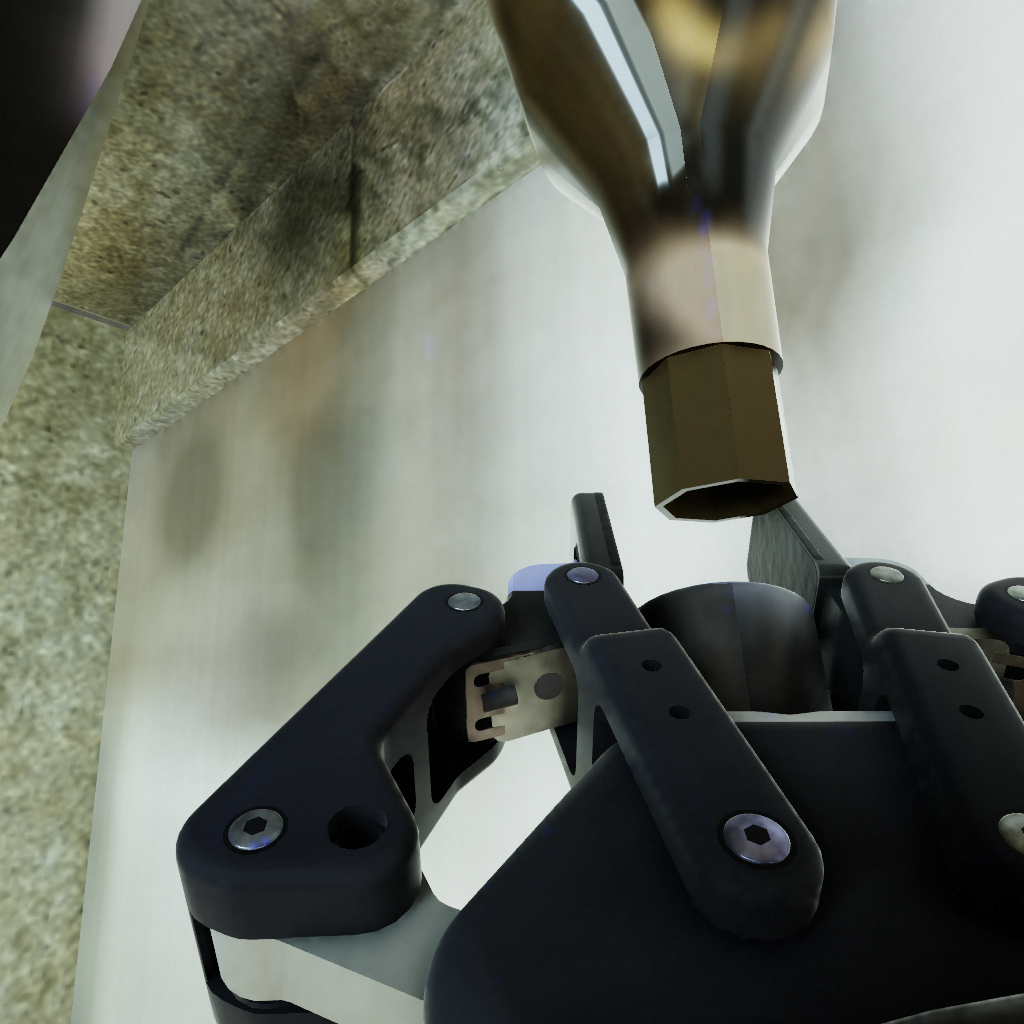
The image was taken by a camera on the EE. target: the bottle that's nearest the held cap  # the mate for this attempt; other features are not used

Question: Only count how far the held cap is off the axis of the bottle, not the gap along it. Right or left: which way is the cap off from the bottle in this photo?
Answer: It's off to the left.
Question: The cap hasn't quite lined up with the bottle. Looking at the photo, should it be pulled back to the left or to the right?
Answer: It should be pulled back to the right.
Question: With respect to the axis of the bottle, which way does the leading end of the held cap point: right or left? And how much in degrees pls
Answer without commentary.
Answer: left, 1°
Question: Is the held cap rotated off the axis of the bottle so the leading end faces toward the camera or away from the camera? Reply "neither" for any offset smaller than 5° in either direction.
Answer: away
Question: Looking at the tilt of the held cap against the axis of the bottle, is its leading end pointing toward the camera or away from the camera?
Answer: away
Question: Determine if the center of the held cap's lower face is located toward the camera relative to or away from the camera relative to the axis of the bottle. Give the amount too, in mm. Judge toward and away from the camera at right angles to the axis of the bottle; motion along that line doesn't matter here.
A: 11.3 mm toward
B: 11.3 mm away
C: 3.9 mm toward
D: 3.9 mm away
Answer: C
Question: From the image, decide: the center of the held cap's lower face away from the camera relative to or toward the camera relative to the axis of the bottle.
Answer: toward
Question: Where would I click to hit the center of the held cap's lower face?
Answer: [716, 616]
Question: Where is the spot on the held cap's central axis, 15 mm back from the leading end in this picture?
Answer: [728, 702]
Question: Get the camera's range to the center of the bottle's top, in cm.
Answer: 15.2 cm
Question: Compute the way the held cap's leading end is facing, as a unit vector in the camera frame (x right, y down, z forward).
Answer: [0.01, -0.86, 0.51]
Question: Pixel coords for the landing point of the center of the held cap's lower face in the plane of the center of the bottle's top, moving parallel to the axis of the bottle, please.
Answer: [702, 499]
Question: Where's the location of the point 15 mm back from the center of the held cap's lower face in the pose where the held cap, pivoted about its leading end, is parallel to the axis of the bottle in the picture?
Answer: [727, 706]
